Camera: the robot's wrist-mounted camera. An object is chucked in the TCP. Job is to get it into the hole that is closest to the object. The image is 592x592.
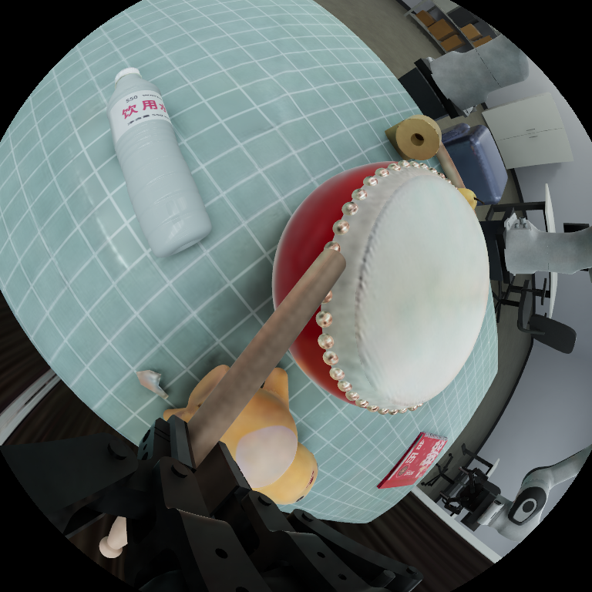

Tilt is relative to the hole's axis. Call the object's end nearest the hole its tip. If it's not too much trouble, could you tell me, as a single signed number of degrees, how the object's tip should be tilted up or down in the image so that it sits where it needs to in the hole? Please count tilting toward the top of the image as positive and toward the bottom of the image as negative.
-3°
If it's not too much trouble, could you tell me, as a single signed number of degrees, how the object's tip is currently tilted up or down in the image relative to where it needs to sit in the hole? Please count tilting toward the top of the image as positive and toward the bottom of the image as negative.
+3°
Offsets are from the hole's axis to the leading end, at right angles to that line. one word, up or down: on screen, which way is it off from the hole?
down
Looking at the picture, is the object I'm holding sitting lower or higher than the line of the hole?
lower
